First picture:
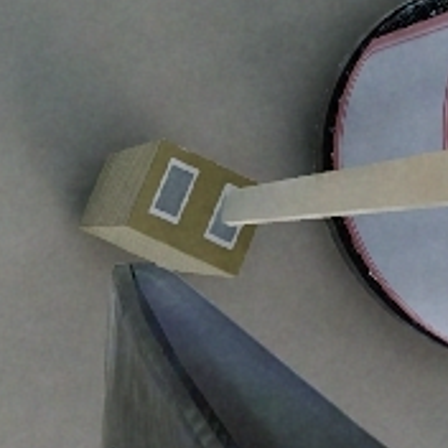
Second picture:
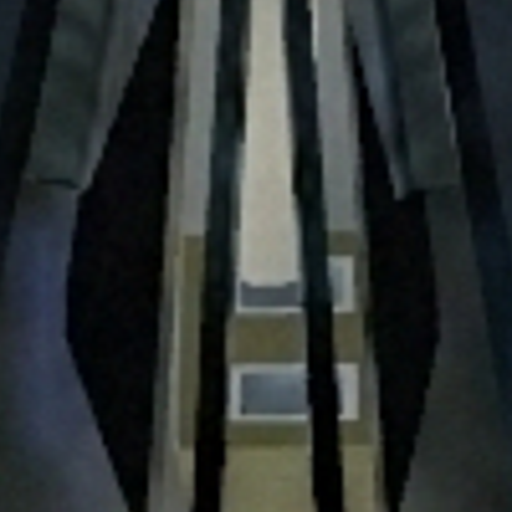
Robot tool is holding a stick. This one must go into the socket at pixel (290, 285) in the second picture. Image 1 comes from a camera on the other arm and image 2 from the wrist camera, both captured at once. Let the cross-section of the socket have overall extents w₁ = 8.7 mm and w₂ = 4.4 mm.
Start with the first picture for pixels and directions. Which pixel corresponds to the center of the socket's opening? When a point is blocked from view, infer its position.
(174, 190)

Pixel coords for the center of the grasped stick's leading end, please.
(227, 208)

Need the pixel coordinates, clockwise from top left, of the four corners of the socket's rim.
(172, 163), (194, 174), (176, 218), (153, 207)

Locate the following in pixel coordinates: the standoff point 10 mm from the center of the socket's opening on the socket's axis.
(187, 189)

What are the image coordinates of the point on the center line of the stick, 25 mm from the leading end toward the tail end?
(267, 202)

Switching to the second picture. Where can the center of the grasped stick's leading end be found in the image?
(276, 277)

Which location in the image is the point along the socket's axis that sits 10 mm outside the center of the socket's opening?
(289, 245)

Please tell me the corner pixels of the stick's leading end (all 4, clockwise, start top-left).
(245, 273), (305, 265), (308, 280), (247, 288)

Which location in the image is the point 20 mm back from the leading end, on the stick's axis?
(274, 177)

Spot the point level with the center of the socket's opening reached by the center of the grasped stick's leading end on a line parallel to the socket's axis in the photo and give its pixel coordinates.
(279, 345)

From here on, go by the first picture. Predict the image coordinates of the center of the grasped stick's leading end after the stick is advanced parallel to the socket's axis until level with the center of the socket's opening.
(202, 209)

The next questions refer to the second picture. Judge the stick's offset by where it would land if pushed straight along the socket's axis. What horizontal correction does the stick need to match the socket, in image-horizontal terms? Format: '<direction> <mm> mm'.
right 1 mm

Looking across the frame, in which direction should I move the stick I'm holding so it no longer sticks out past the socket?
To the right.

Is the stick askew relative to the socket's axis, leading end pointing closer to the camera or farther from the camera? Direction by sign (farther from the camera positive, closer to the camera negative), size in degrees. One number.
-1

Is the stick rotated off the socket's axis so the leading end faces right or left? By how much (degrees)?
0 degrees

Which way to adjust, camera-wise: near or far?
Far.

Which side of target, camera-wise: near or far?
Near.

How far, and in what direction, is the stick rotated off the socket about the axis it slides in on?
8 degrees counterclockwise

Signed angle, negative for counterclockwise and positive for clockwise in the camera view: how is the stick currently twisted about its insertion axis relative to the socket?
-8°
